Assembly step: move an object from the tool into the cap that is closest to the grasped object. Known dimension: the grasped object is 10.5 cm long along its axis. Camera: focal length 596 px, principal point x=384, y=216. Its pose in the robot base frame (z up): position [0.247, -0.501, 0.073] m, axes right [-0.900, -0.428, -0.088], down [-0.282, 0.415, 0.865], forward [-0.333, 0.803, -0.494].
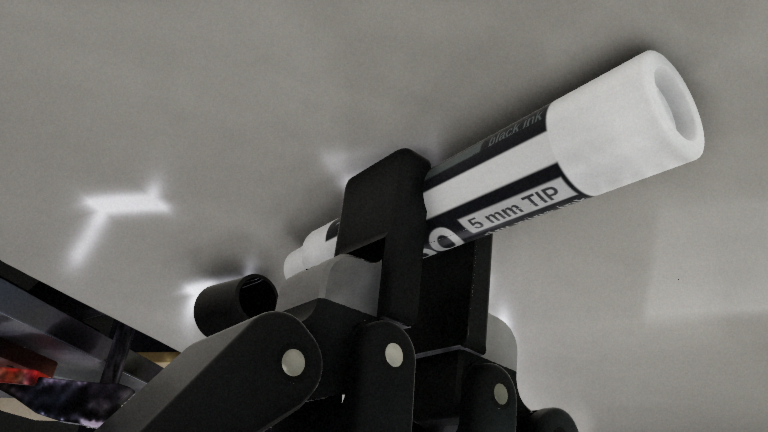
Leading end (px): x=302, y=271
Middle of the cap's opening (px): x=258, y=298
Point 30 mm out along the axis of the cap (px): x=320, y=276
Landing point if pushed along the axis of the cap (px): x=255, y=289
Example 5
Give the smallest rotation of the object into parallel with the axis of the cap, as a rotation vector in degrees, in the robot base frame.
[1, 0, -4]
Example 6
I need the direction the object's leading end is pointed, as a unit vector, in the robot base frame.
[0.26, 0.97, -0.02]
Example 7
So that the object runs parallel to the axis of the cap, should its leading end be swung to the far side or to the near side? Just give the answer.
Near side
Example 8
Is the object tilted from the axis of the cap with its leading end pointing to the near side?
No
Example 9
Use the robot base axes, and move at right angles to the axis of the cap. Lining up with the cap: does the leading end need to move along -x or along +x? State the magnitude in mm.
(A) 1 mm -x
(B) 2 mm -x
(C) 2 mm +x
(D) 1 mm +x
B
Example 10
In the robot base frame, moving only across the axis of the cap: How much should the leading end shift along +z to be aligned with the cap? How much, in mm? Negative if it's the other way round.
2
